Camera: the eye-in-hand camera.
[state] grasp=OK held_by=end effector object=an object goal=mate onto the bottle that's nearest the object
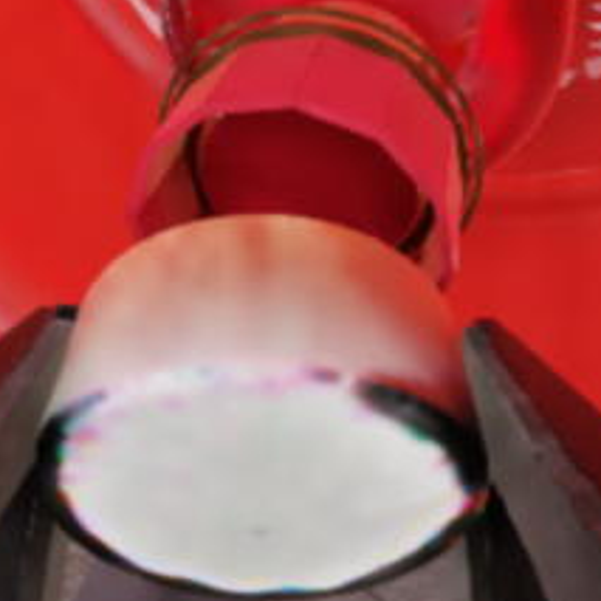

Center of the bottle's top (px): (285, 247)
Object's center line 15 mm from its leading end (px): (261, 456)
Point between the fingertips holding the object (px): (266, 358)
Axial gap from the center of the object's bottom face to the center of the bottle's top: 7 mm
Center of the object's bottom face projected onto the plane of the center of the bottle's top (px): (278, 322)
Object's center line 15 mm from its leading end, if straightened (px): (231, 449)
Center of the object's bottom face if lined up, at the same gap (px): (271, 282)
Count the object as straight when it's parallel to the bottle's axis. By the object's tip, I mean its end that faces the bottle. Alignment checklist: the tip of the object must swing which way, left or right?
right
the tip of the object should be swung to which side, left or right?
right
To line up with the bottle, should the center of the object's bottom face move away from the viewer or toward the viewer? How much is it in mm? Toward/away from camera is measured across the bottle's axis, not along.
Toward, 12 mm
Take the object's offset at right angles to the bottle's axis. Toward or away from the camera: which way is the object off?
Away from the camera
